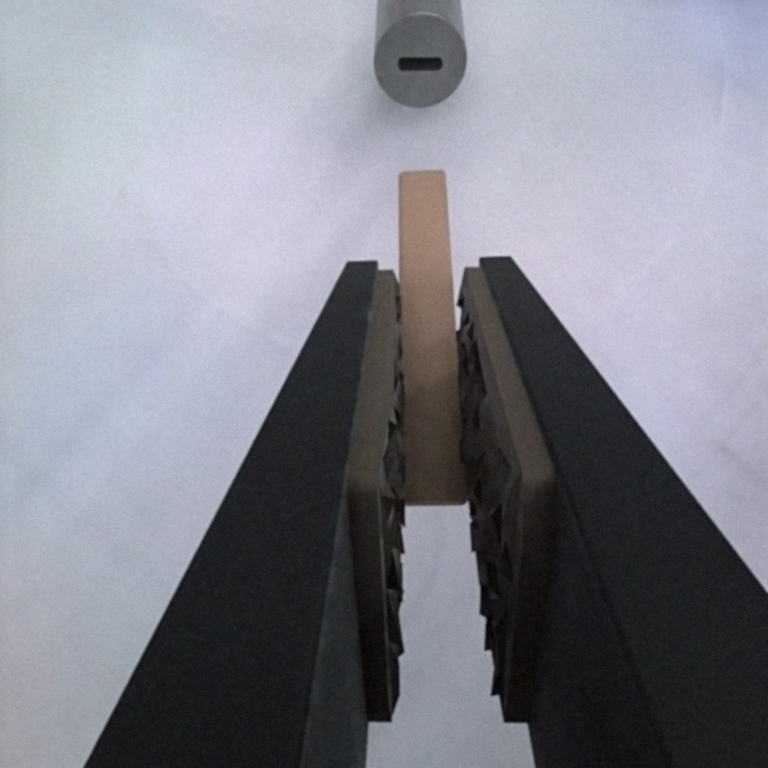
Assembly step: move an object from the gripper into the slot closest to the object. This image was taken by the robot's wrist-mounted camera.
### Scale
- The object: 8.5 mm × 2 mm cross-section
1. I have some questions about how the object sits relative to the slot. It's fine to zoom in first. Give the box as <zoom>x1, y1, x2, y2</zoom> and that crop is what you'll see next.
<zoom>270, 20, 560, 310</zoom>
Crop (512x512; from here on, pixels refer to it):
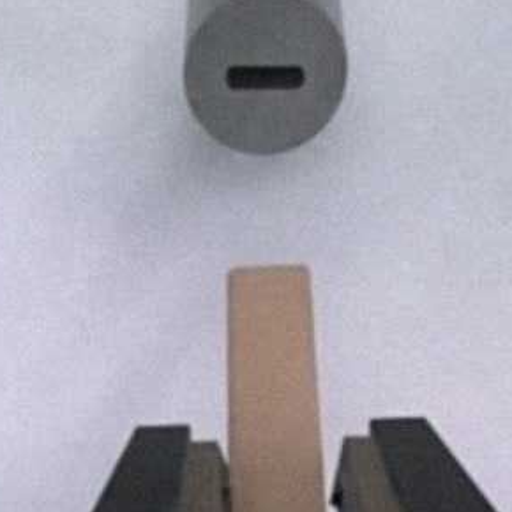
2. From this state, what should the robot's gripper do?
Tilt the object's tail end 3° to the near side, pivoting on its leading end. Twist it 2° clockwise, as seen from its tail end. Shift the object 4.9 mm to the near side. Then slide it straight in.
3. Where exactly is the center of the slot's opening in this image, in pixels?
[265, 77]
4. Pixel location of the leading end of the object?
[268, 270]
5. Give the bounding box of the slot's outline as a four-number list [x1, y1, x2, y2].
[225, 65, 305, 89]
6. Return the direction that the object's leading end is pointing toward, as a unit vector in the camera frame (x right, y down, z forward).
[0.01, -0.84, 0.54]
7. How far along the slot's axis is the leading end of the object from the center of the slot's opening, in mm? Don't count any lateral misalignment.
29.5 mm
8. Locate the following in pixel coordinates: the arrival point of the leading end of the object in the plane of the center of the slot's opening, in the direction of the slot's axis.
[264, 119]
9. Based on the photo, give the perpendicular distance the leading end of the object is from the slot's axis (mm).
4.9 mm
